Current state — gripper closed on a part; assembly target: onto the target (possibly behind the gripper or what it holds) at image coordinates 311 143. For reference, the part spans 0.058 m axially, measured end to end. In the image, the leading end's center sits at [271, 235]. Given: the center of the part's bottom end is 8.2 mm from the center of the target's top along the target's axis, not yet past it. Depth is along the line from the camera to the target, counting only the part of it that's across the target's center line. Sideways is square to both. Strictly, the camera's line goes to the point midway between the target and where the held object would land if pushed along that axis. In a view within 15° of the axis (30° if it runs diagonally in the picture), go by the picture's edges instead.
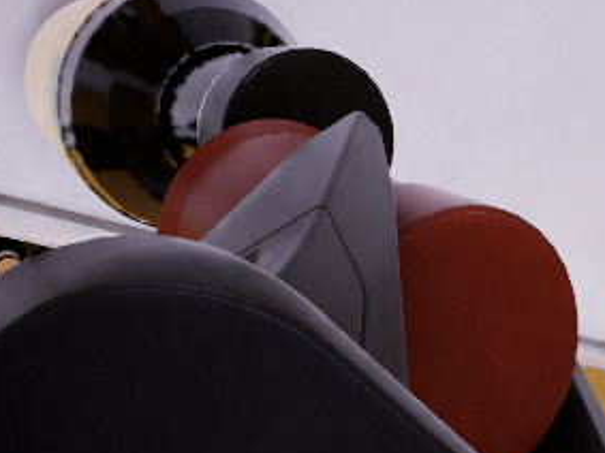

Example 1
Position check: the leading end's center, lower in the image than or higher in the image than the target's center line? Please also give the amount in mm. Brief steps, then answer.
Leading end at [271, 235], target at [311, 143]
Gap along the axis ≈ 8.2 mm
Pushed straight on, it lands at [256, 225]
Its miss has a component of 97.7 px toward the bottom of the picture
Scale that way ≈ 5.82 px/mm
Offset = 97.7 / 5.82 = 16.8 mm
=> 16.8 mm lower
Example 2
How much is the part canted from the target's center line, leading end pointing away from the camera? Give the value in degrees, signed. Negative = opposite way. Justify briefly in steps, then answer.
If it were straight, the part would be seen about 23° from end-on
It's seen about 26° from end-on
Its rear end leans 26 - 23 = 3° further from the camera, so its leading end points nearer to the camera
=> -3
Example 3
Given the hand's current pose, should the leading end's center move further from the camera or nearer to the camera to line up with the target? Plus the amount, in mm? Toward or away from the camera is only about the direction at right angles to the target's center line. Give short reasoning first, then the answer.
Leading end at [271, 235], target at [311, 143]
Gap along the axis ≈ 8.2 mm
Pushed straight on, it lands at [256, 225]
Its miss has a component of 11.7 px nearer to the camera
Scale that way ≈ 5.37 px/mm
Offset = 11.7 / 5.37 = 2.2 mm
=> 2.2 mm further
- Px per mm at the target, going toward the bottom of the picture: 5.7
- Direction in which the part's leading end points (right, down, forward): [-0.50, -0.10, 0.86]
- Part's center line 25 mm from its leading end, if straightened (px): [328, 274]
